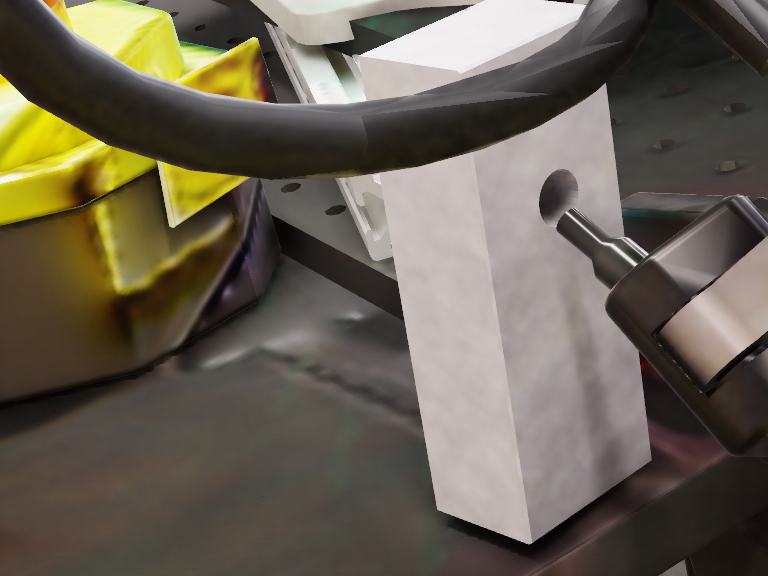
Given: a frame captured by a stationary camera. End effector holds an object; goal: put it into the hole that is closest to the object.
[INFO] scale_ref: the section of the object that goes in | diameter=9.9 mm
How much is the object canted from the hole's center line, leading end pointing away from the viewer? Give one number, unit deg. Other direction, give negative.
-8
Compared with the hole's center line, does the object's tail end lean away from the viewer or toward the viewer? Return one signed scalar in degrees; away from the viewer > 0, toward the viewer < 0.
+8
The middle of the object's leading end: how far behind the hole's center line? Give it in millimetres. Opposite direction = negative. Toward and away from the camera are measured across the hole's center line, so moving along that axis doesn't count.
-1.4
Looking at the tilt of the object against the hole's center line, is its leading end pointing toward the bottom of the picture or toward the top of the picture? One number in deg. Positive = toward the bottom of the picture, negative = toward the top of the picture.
-24
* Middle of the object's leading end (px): [567, 220]
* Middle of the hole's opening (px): [558, 198]
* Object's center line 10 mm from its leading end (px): [603, 250]
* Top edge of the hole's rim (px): [565, 169]
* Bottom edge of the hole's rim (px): [552, 227]
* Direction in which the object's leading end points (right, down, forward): [-0.63, -0.58, 0.52]
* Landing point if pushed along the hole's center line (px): [550, 216]
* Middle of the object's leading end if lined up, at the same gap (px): [576, 201]
